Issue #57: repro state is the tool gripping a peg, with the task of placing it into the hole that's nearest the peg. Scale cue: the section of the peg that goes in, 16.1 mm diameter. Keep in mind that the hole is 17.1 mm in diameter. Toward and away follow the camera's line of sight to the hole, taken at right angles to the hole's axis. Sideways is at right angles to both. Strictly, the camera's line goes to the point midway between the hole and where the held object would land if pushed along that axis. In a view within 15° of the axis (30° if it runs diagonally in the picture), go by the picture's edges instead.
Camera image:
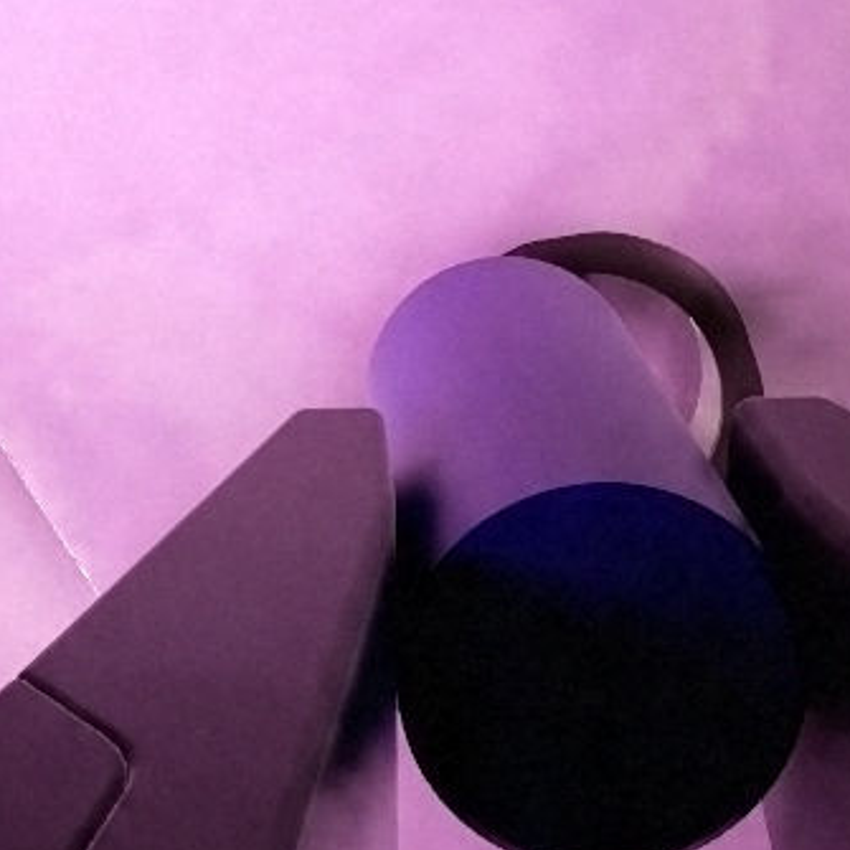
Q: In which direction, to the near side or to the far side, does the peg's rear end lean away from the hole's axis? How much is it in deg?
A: 0.5° to the near side
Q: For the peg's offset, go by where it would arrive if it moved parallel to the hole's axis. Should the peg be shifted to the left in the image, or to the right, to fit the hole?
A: It should be shifted to the right.
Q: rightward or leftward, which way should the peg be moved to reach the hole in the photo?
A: rightward
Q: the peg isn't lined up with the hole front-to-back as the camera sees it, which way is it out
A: forward, toward the camera
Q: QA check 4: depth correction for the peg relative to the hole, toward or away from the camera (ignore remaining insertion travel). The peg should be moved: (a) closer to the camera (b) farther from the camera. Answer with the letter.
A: b
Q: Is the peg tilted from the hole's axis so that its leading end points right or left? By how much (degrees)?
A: 0.3° left
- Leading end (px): (502, 388)
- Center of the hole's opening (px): (585, 407)
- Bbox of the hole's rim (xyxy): [448, 274, 722, 538]
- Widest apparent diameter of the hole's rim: 278 px
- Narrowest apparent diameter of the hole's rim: 263 px
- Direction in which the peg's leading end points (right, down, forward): [0.02, -0.19, 0.98]
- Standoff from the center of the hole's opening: 0.0072 m
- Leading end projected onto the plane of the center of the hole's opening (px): (492, 360)
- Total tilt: 0.6°
